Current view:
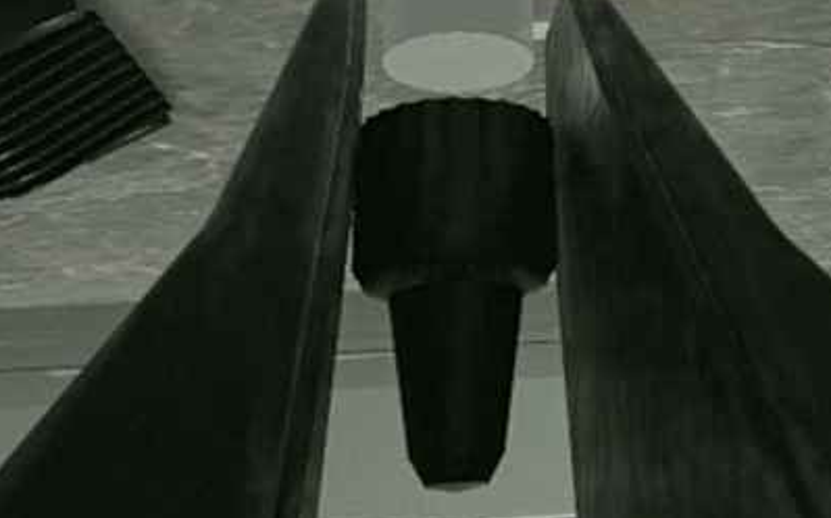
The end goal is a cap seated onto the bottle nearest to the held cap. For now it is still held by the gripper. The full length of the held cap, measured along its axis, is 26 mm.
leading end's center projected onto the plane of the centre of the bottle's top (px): [455, 79]
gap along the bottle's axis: 4 mm
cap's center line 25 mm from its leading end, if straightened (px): [453, 477]
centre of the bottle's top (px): [458, 63]
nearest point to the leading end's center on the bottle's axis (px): [458, 115]
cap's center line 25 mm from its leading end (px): [456, 478]

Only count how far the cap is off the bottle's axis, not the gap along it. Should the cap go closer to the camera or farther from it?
Closer

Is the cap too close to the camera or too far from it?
Too far
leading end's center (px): [455, 130]
